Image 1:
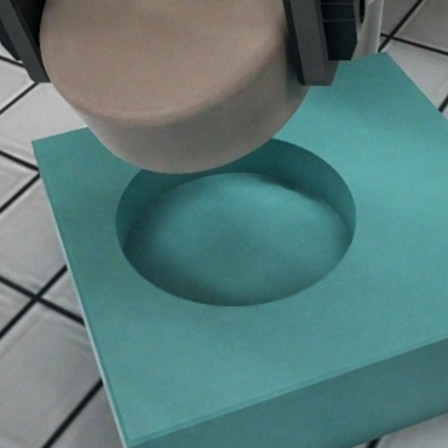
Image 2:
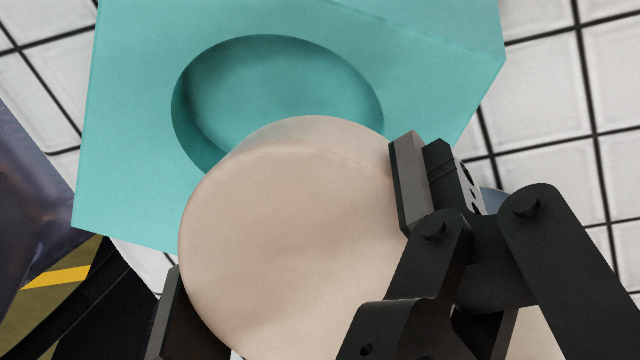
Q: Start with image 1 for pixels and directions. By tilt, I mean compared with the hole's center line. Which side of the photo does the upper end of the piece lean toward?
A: The left.
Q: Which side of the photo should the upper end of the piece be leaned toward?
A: The right.
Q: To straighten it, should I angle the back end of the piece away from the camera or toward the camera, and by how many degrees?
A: Away from the camera, 19 degrees
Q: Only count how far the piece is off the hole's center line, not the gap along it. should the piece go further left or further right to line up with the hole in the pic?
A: further right
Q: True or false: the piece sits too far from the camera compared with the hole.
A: True
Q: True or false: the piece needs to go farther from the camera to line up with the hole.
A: False
